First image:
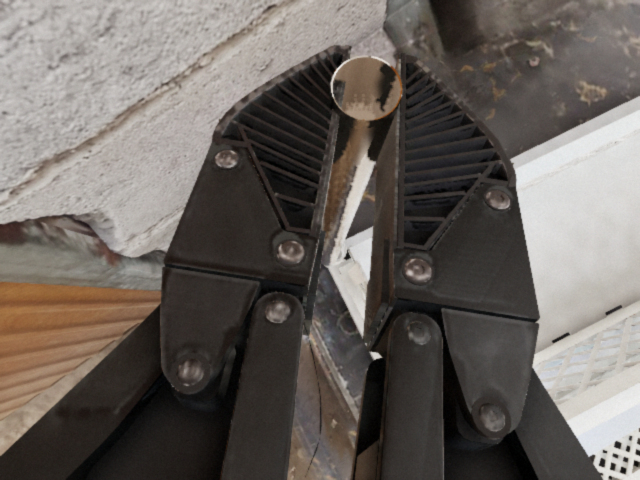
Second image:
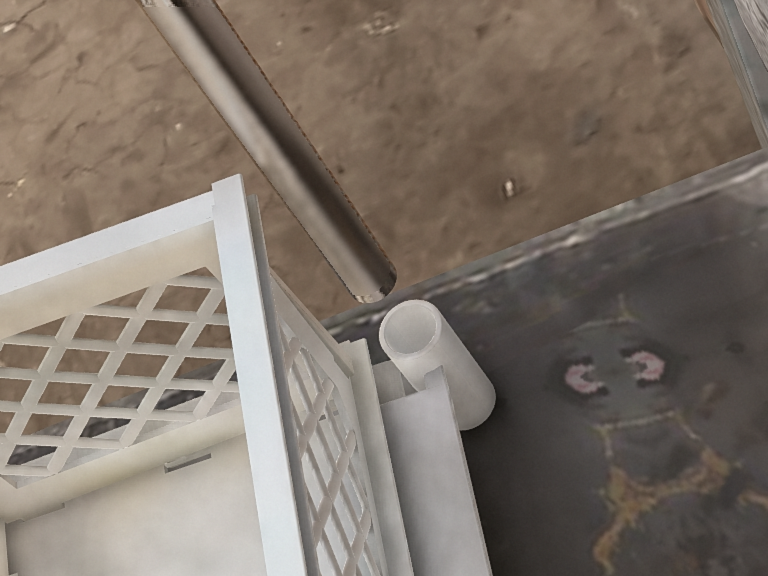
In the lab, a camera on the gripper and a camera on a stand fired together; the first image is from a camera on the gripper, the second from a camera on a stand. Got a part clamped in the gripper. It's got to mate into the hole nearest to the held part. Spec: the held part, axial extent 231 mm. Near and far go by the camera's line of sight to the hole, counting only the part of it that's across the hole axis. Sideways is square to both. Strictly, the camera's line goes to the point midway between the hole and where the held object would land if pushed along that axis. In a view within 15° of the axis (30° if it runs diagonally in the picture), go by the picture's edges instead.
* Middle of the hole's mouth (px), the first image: (334, 250)
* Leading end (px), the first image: (327, 255)
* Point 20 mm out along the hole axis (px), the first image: (335, 246)
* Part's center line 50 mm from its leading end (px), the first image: (330, 243)
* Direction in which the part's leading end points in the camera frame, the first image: [-0.02, 0.19, 0.98]
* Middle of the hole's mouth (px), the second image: (410, 328)
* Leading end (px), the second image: (371, 279)
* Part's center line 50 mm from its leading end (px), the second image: (313, 196)
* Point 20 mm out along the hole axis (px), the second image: (386, 298)
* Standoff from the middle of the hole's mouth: 19 mm
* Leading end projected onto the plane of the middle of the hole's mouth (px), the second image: (394, 309)
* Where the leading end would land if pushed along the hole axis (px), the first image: (326, 258)
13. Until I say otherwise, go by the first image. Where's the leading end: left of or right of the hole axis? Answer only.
Left
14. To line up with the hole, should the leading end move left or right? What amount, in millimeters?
Right, 6 mm
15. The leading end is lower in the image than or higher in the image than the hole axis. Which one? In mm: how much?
Lower, 7 mm
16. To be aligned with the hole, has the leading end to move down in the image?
No
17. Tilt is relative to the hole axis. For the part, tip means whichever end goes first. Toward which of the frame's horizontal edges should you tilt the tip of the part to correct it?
Toward the top edge
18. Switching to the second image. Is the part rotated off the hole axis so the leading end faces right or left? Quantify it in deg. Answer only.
Left, 1°
